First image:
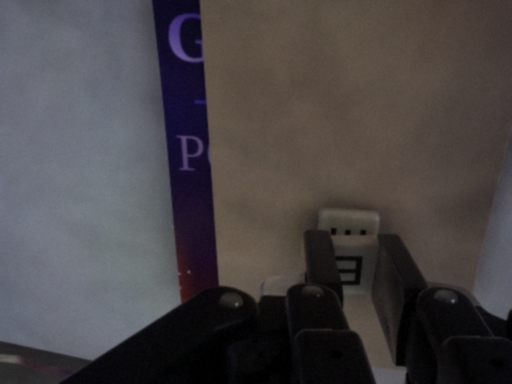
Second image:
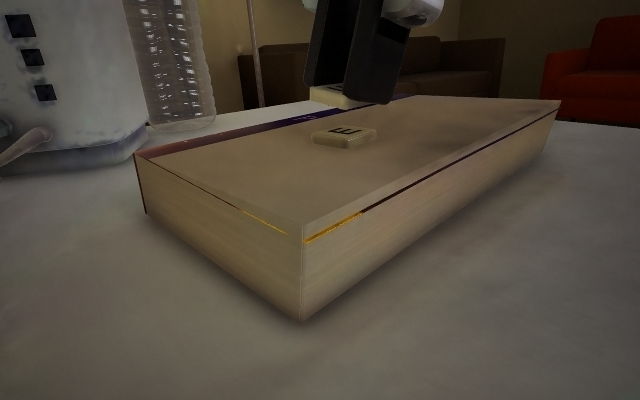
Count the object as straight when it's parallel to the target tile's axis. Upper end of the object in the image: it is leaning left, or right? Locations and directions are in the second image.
right
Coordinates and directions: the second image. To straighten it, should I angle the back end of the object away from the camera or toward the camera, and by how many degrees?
Away from the camera, 6 degrees
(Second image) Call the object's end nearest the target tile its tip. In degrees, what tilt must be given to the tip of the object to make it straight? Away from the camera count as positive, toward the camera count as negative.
-6°
